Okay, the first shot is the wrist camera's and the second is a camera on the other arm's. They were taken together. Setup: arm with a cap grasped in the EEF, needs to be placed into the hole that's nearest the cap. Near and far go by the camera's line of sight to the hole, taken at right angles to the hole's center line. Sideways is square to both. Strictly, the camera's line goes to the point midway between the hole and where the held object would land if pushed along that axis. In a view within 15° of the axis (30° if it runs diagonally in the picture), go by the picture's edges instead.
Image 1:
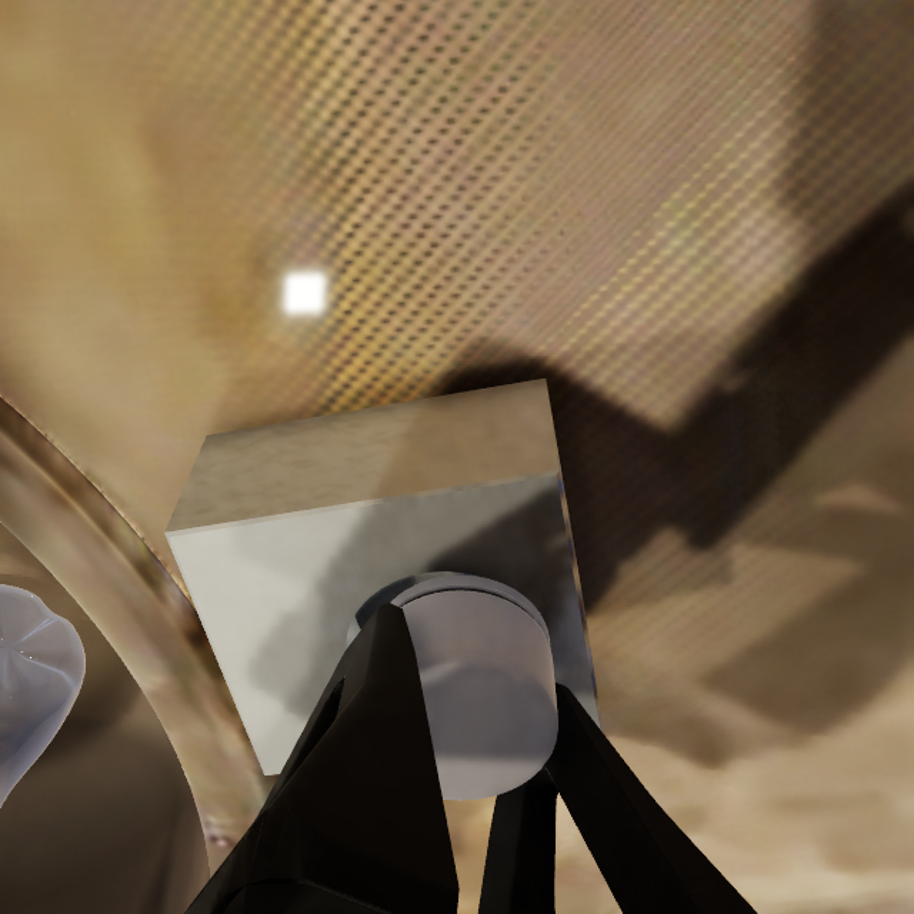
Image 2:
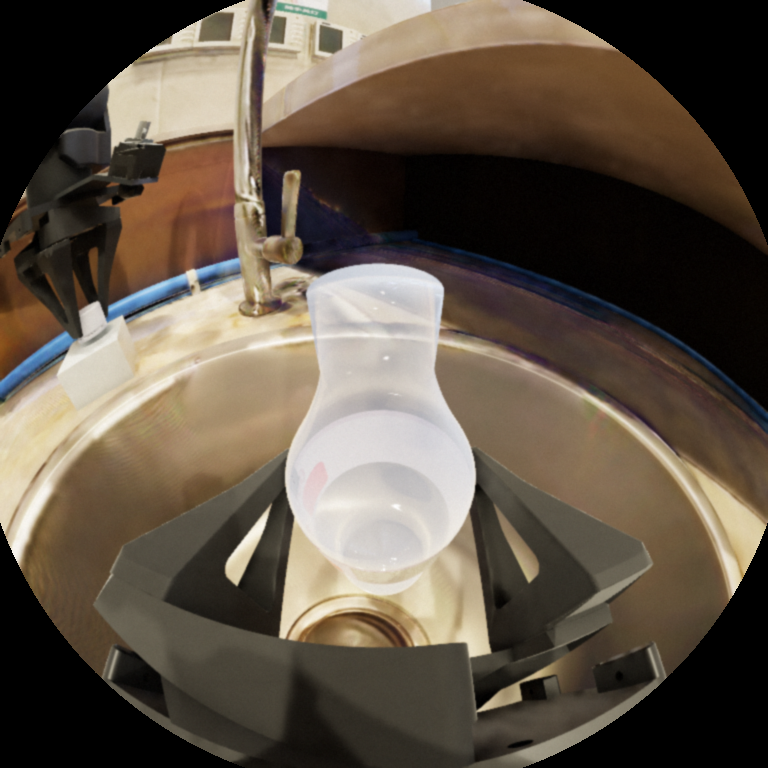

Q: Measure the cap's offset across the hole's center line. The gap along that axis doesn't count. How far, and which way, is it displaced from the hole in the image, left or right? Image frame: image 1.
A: 2.8 mm right

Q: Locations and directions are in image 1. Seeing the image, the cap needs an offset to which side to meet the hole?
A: The left

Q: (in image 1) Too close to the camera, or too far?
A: Too close.
